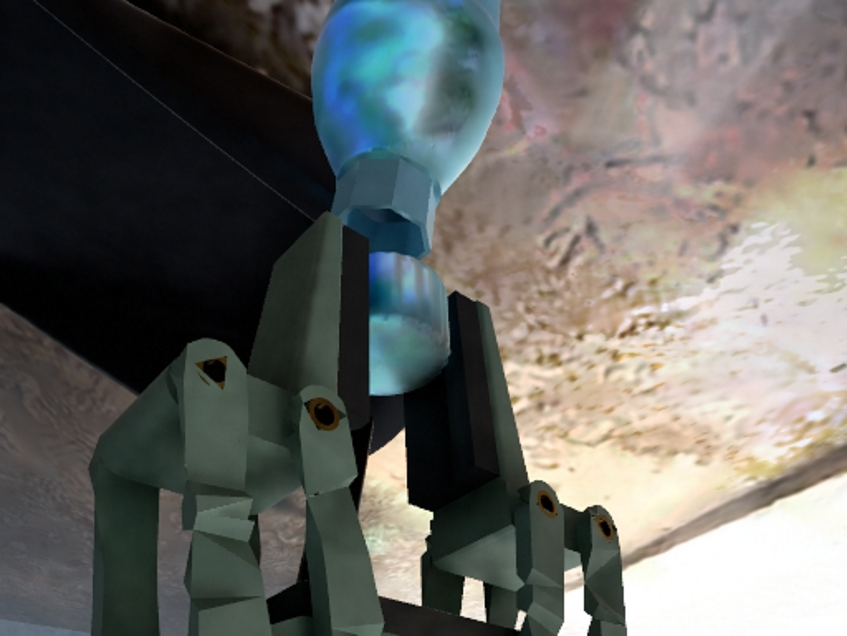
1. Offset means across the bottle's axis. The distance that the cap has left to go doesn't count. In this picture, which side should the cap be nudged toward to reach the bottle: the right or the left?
It should be nudged toward the left.

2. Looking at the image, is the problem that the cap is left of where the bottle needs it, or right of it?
It's right of it.

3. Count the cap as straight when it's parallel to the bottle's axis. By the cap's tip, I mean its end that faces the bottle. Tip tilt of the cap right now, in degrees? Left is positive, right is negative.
+6.9°

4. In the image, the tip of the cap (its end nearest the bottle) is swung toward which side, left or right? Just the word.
left

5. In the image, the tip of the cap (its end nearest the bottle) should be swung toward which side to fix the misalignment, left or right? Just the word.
right

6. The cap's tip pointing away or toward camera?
away

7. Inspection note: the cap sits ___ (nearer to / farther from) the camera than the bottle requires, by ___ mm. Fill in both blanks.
Farther from, 5.9 mm

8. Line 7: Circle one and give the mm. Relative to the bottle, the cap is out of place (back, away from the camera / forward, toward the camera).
Back, away from the camera, 5.9 mm
